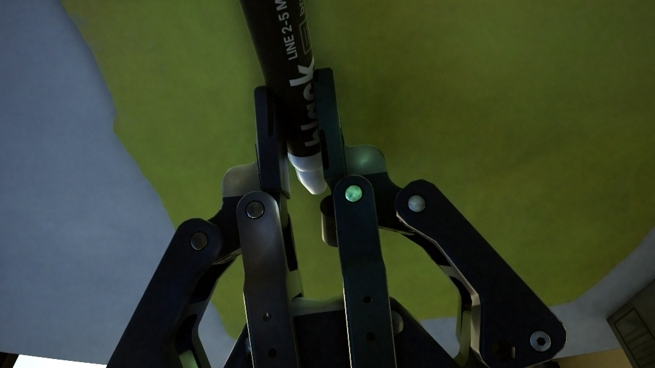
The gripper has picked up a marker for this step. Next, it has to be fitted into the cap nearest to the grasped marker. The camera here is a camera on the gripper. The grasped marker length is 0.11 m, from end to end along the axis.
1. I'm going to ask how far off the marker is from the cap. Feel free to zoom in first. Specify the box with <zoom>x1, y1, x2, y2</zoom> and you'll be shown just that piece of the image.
<zoom>210, 60, 410, 260</zoom>
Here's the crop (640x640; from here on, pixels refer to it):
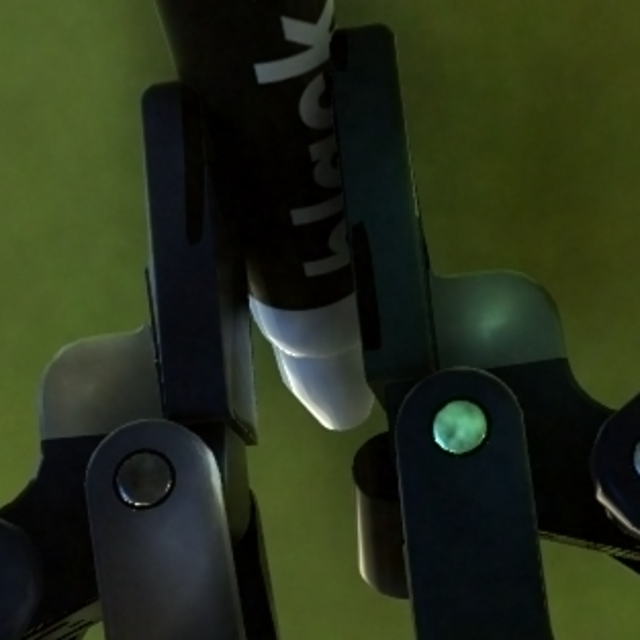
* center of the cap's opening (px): x=399, y=465
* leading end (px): x=343, y=408
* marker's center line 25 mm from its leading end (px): x=313, y=282
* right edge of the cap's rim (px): x=445, y=457
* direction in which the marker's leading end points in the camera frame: [0.13, 0.65, 0.75]
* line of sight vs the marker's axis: 41°
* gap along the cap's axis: 17.8 mm
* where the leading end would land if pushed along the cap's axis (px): x=357, y=487
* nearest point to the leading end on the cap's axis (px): x=388, y=385

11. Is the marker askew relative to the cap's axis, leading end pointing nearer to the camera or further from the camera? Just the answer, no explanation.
further

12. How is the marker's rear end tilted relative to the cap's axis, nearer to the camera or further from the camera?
nearer

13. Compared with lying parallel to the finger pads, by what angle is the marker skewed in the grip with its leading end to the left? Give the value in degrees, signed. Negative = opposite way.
-1

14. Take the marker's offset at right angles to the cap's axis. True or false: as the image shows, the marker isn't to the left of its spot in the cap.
False

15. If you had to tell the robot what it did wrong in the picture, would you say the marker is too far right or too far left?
I'd say it's too far left.

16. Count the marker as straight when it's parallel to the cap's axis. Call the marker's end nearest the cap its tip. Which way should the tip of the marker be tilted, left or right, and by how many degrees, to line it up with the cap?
Left, 2 degrees

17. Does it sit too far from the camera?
No.

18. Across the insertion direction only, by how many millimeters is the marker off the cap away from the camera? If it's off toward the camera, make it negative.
-3.2 mm
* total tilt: 3°
